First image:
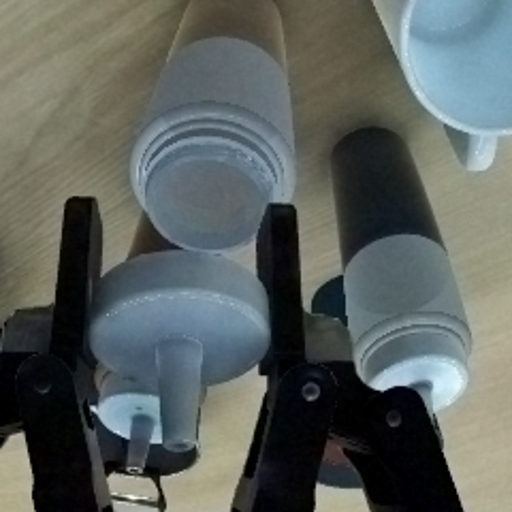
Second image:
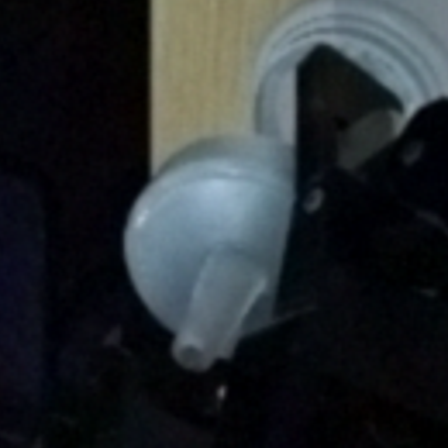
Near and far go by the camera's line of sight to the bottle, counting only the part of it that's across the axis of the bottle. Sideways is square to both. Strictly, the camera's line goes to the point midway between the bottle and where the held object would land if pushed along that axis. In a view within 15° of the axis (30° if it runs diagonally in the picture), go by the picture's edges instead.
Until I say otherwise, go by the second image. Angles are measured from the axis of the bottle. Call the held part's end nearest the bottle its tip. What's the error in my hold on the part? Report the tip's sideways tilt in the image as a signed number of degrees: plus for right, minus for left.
-7°
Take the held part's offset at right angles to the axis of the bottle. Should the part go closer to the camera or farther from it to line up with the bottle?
Closer
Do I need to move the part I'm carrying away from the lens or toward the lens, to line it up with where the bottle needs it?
I need to move it toward the lens.
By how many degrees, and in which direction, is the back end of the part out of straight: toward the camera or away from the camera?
6°, toward the camera
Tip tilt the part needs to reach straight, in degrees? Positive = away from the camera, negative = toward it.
-6°
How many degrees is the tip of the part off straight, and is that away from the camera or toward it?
6°, away from the camera
